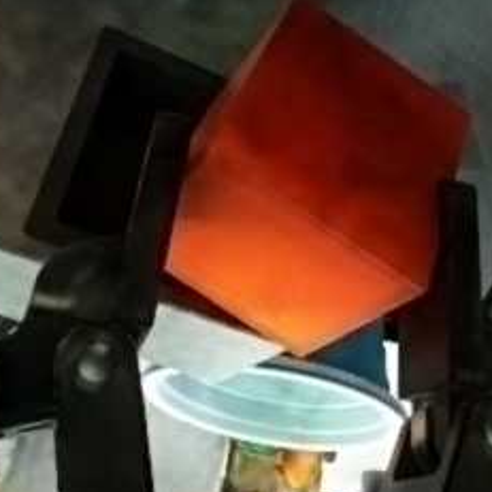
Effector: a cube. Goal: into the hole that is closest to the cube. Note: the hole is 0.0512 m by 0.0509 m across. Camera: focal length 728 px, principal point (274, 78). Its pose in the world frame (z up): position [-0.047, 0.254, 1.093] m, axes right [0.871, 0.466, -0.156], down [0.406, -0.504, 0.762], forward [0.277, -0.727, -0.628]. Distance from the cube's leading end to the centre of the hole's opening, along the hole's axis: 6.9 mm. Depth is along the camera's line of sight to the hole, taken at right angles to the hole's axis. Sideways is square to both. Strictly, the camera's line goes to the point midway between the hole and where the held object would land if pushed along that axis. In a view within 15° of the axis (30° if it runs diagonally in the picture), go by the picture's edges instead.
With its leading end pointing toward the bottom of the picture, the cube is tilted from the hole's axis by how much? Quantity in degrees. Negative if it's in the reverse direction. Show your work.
Leading end at (252, 221)
30 mm back along its center line: (314, 167)
If it were straight, that would be at (316, 170)
The difference has a component of 2.6 px toward the top of the picture
At about 4.79 px/mm, that's 2.6 / 4.79 = 0.5 mm
Its rear end leans asin(0.5 / 30) = 1° that way, so its leading end points toward the bottom of the picture
=> 1
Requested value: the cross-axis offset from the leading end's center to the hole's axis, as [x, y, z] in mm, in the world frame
[-17.9, 0.0, -11.7]
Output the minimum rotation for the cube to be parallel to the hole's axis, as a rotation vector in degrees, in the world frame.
[1, 0, -1]
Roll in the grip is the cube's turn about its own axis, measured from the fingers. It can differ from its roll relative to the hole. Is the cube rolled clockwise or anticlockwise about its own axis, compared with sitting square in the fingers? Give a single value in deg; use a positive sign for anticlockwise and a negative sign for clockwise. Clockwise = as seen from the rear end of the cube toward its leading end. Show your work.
Across its leading end, its midline runs from (171, 167) to (331, 274)
Square in the fingers, that would run from (161, 192) to (336, 248)
So it's rolled about 18° clockwise
=> -18
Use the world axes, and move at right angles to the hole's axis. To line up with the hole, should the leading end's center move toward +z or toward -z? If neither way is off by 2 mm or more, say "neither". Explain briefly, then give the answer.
Move toward the bottom of the picture ≈ -21.3 mm, along [0.88, 0.00, 0.48]
Move away from the viewer ≈ 1.6 mm, along [0.48, 0.00, -0.88]
z: -21.3 × 0.48 + 1.6 × -0.88 = -11.6 mm
=> -z
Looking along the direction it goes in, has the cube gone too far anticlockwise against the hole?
No
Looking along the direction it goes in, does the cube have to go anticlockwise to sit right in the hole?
Yes
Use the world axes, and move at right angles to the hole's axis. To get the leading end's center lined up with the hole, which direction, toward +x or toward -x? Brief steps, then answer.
Move toward the bottom of the picture ≈ -21.3 mm, along [0.88, 0.00, 0.48]
Move away from the viewer ≈ 1.6 mm, along [0.48, 0.00, -0.88]
x: -21.3 × 0.88 + 1.6 × 0.48 = -18.0 mm
=> -x
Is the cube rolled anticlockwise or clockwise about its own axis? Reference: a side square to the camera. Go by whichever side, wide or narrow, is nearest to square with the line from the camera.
Anticlockwise
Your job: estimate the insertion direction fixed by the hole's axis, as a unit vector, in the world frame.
[0.00, -1.00, 0.00]
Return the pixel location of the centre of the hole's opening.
(185, 165)
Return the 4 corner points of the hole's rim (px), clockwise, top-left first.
(118, 47), (288, 122), (259, 294), (53, 220)
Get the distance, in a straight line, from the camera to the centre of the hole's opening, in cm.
18.5 cm
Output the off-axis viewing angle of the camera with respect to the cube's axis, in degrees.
35
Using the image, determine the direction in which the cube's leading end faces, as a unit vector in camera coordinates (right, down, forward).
[-0.46, 0.52, 0.72]
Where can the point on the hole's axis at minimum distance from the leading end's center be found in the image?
(196, 153)
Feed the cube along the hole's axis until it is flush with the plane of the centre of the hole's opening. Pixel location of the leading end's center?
(240, 231)
